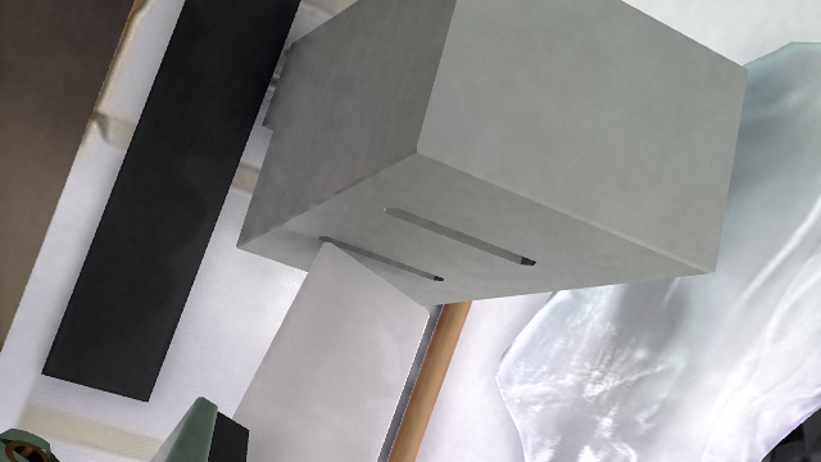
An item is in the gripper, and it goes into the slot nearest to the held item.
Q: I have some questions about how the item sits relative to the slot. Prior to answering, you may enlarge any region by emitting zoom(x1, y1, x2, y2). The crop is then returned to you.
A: zoom(230, 92, 600, 462)
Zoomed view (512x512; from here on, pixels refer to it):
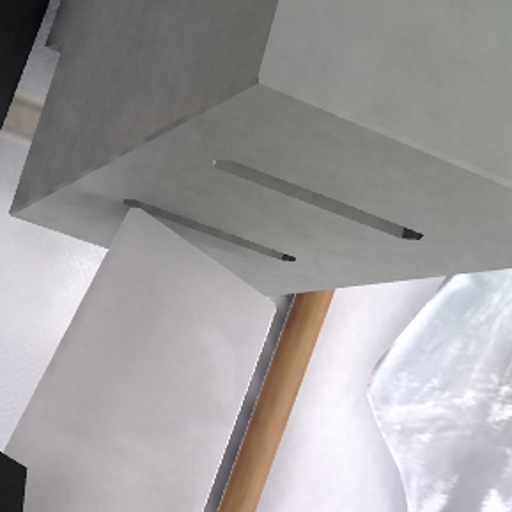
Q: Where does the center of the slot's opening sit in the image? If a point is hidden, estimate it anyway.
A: [211, 231]
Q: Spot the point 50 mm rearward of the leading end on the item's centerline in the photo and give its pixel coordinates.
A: [109, 479]
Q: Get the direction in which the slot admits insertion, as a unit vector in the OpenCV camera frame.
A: [0.25, -0.93, 0.25]
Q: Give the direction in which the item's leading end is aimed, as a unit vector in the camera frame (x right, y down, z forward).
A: [0.29, -0.68, 0.67]
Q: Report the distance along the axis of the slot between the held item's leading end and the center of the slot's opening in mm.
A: 5.2 mm
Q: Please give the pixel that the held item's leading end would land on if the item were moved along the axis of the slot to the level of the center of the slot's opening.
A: [211, 234]
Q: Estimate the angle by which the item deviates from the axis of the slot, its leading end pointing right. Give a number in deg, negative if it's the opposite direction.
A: 7
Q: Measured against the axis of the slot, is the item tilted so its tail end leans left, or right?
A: Left
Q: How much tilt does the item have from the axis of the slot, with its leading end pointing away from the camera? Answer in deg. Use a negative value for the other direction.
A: 28
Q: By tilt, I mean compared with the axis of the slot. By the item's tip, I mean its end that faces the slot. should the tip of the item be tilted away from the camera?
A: no
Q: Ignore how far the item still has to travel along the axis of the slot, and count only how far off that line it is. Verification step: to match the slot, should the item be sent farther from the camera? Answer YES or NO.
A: NO
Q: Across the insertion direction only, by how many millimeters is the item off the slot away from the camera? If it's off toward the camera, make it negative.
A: +2.7 mm
